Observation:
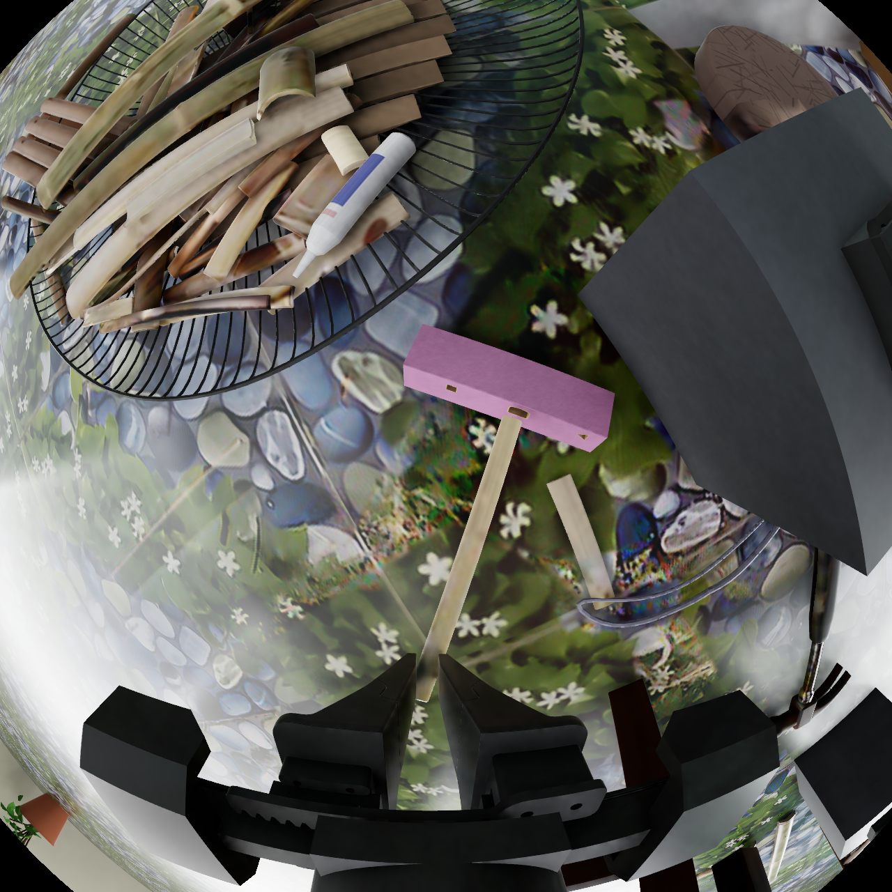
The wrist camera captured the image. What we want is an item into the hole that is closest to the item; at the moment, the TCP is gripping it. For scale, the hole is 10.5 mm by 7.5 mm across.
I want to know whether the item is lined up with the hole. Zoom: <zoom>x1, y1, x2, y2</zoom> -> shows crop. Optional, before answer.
<zoom>430, 350, 580, 500</zoom>
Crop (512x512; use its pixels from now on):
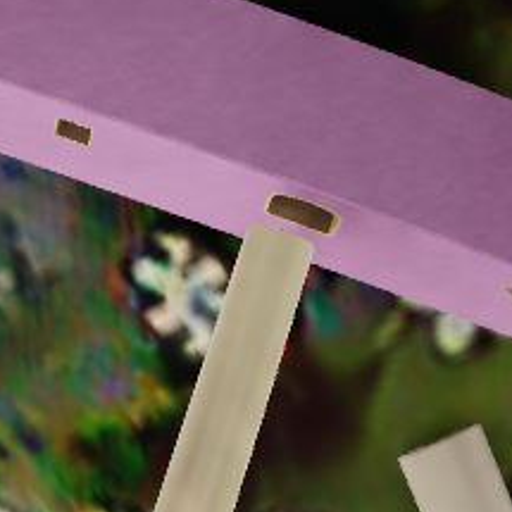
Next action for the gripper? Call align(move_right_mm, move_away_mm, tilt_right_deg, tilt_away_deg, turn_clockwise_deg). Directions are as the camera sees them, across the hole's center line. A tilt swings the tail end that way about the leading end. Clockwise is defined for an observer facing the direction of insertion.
align(2.1, 6.1, 0, 0, -1)
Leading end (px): (281, 236)
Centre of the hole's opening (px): (303, 213)
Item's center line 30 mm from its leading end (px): (222, 427)
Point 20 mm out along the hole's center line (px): (267, 331)
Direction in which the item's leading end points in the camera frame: [0.33, -0.88, 0.35]
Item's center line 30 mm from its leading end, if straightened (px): (221, 426)
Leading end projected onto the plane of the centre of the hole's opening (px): (295, 190)
